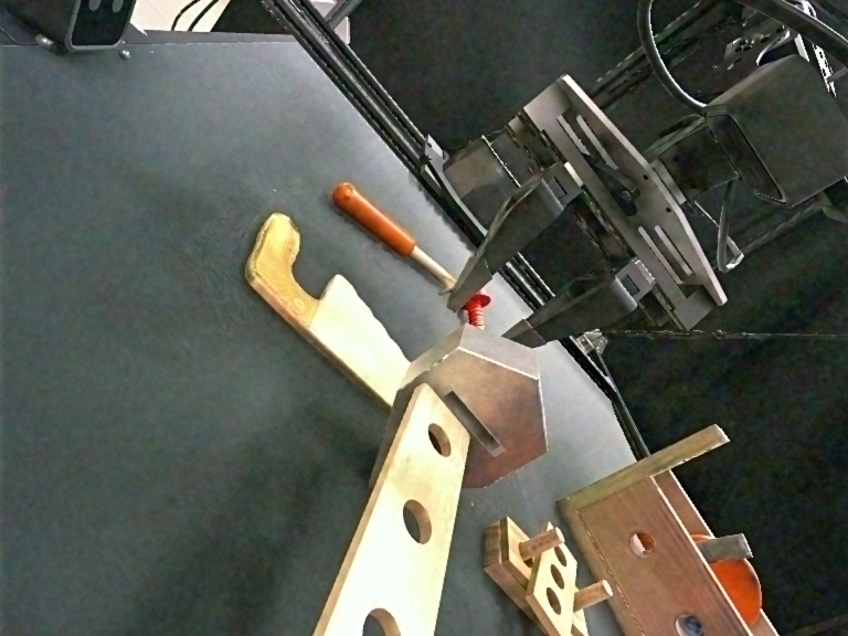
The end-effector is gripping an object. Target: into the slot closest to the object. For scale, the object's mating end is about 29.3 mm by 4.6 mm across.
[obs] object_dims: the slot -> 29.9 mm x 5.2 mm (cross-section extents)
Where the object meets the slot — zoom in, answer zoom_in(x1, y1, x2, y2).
zoom_in(220, 256, 600, 636)
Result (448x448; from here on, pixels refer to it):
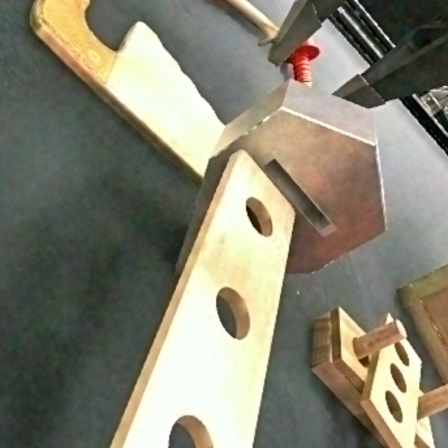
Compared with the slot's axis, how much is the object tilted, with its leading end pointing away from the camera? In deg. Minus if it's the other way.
-3
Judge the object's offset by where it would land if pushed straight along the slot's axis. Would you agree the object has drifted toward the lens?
Yes
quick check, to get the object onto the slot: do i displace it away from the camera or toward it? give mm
away from the camera, 3.3 mm
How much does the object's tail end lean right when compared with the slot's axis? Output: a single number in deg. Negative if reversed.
0
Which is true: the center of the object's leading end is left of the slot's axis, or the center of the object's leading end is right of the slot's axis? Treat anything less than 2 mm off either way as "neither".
left
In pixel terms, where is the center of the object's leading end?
(264,181)
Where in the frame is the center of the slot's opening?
(297,195)
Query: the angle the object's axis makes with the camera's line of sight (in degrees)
34
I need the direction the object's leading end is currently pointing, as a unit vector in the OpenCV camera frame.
[0.19, -0.38, 0.90]
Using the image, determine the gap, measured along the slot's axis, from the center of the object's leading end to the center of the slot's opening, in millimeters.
2.3
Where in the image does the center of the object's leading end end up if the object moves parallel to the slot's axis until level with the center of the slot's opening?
(265,178)
